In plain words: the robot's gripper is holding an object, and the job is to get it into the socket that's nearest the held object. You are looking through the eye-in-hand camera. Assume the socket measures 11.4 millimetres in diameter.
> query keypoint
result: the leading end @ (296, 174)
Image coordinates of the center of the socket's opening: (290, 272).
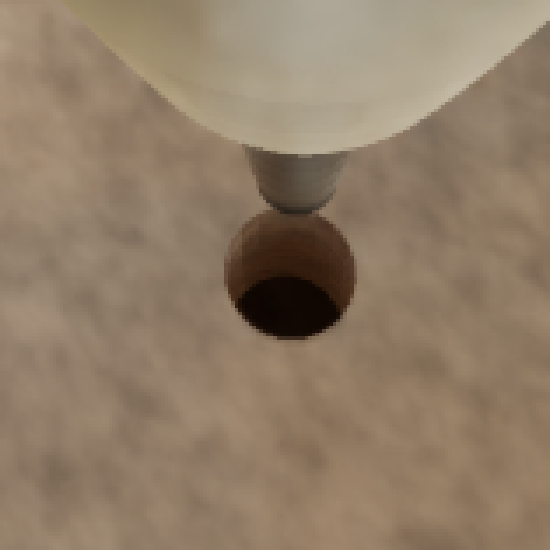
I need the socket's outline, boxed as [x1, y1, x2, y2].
[224, 207, 356, 339]

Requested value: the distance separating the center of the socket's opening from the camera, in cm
20.4 cm

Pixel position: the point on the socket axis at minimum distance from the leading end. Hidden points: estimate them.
(293, 202)

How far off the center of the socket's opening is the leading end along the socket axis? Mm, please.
Unclear from nearly end-on: about 10 to 31 mm. A look from the side would help.

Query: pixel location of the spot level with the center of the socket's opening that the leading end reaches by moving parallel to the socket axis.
(292, 247)

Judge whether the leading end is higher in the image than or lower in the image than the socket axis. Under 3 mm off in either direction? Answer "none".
none

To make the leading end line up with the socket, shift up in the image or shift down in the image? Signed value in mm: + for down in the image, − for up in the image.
2.2

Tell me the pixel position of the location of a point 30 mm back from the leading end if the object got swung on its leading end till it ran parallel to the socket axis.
(302, 62)

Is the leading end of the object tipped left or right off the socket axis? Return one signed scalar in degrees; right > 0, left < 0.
0.4

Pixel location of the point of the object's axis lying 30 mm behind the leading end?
(299, 66)

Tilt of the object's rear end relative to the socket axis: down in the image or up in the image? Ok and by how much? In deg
Down, 0.4°
